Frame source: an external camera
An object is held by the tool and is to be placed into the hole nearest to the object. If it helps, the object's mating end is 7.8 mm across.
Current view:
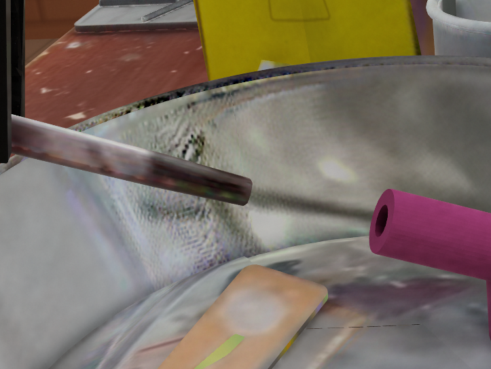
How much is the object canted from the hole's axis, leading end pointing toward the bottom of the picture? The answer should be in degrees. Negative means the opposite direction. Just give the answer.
0
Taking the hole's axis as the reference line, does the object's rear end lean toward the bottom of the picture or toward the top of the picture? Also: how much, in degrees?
0°
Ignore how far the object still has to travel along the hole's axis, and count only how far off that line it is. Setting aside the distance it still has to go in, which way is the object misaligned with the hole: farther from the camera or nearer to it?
Farther
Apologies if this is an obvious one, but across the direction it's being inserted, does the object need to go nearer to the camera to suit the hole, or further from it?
nearer
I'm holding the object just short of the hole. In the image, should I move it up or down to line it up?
up
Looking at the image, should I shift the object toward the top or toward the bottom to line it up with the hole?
Shift it toward the top of the image.
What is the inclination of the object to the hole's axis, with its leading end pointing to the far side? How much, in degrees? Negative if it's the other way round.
-3
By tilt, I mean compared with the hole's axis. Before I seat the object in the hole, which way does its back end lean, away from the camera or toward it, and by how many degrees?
Away from the camera, by 3 degrees.
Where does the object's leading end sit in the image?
(249, 192)
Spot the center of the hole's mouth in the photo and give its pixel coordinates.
(381, 220)
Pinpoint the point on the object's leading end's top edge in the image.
(252, 178)
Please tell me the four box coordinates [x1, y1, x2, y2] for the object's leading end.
[245, 179, 253, 206]
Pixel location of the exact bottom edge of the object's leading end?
(245, 206)
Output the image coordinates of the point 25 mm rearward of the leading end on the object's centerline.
(152, 168)
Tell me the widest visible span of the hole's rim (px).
33 px
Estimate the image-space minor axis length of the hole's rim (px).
10 px
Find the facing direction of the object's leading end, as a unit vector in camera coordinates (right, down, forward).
[0.97, 0.23, 0.11]
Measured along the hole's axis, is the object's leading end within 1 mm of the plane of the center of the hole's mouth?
no
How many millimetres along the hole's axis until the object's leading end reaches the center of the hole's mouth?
34.4 mm
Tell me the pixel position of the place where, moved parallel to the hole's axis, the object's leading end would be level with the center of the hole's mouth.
(377, 223)
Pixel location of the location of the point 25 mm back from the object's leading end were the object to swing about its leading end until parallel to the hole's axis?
(152, 169)
